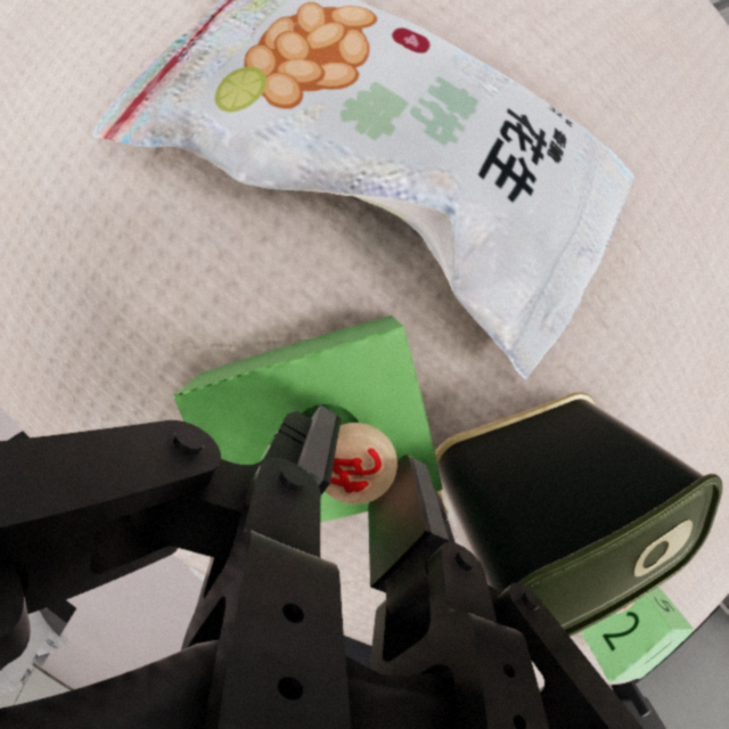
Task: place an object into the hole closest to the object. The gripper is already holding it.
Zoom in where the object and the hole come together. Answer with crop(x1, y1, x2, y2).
crop(270, 300, 470, 500)
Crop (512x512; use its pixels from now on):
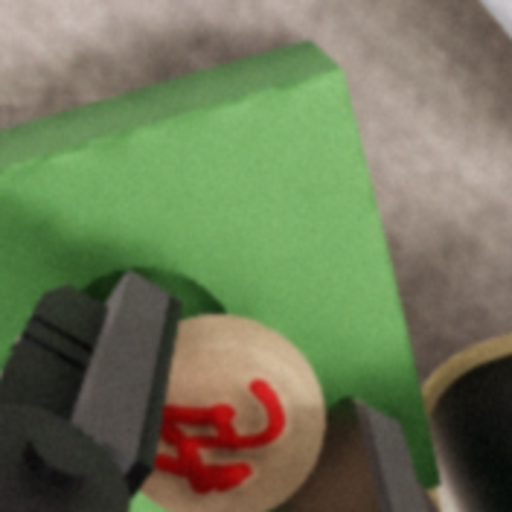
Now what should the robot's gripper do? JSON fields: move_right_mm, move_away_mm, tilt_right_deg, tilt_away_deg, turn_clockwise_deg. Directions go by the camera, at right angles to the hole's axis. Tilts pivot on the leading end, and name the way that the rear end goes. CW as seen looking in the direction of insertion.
{"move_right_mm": -9.2, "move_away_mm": 2.2, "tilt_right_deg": 2, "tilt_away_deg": 3, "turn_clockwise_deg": 0}
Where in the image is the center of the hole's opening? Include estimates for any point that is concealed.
(145, 353)
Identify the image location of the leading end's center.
(217, 401)
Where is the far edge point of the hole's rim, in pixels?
(148, 432)
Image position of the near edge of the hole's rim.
(143, 267)
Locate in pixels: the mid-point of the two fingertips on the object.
(218, 439)
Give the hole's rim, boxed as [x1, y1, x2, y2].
[54, 267, 237, 431]
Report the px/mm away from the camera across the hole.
6.4
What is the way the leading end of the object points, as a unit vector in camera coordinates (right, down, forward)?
[-0.03, -0.20, 0.98]
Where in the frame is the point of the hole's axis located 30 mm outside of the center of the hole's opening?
(139, 471)
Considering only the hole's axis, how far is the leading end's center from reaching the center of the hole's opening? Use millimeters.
18.0 mm
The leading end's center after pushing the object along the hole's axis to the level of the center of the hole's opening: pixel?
(211, 338)
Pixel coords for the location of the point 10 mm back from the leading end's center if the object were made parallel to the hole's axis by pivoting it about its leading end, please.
(221, 443)
